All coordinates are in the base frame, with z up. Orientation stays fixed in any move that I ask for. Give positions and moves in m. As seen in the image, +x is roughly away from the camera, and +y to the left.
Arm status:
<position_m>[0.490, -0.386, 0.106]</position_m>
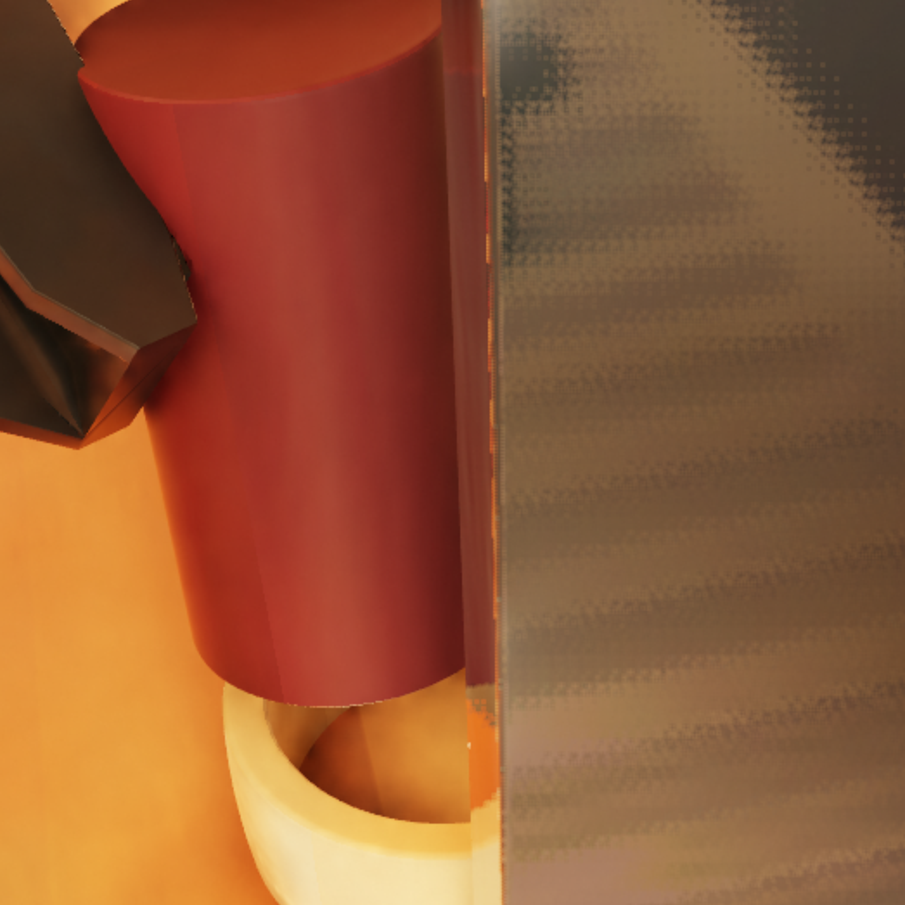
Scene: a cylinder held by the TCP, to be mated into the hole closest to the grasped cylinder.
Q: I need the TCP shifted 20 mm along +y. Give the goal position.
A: [0.490, -0.366, 0.106]

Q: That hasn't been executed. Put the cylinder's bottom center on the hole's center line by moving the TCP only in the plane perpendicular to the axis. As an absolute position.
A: [0.491, -0.394, 0.106]
